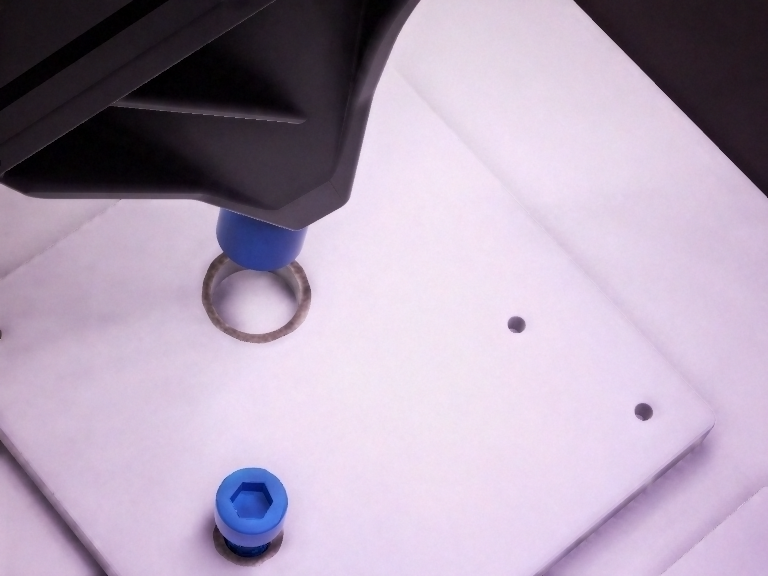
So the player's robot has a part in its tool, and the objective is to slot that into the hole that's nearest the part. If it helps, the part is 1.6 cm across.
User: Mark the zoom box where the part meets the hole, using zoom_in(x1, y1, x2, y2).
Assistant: zoom_in(100, 140, 400, 440)
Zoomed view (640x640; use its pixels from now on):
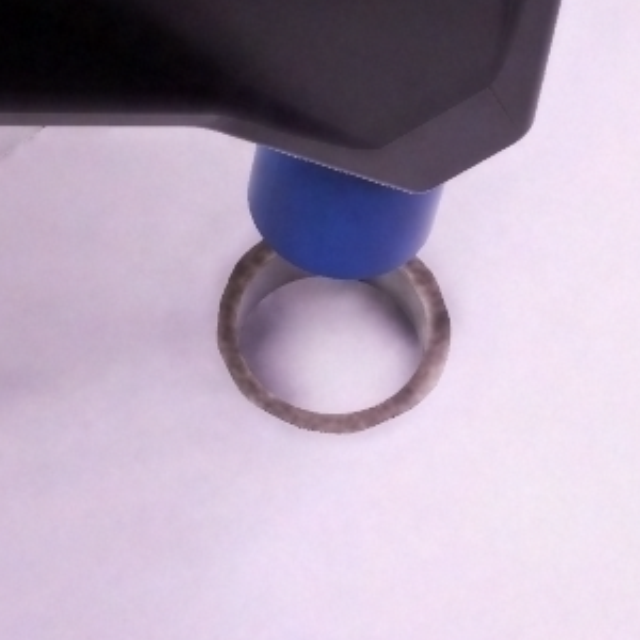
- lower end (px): (341, 202)
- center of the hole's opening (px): (332, 326)
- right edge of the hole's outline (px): (428, 335)
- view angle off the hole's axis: 25°
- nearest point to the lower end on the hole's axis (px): (348, 161)
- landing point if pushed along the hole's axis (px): (326, 364)
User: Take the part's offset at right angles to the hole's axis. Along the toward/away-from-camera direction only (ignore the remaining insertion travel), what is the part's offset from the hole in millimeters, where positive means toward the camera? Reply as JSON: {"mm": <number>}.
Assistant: {"mm": 4}
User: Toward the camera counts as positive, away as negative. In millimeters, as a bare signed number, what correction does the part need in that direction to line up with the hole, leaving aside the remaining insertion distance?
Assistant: -4
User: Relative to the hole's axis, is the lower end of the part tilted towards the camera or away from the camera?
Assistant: towards
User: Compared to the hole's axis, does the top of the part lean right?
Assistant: yes
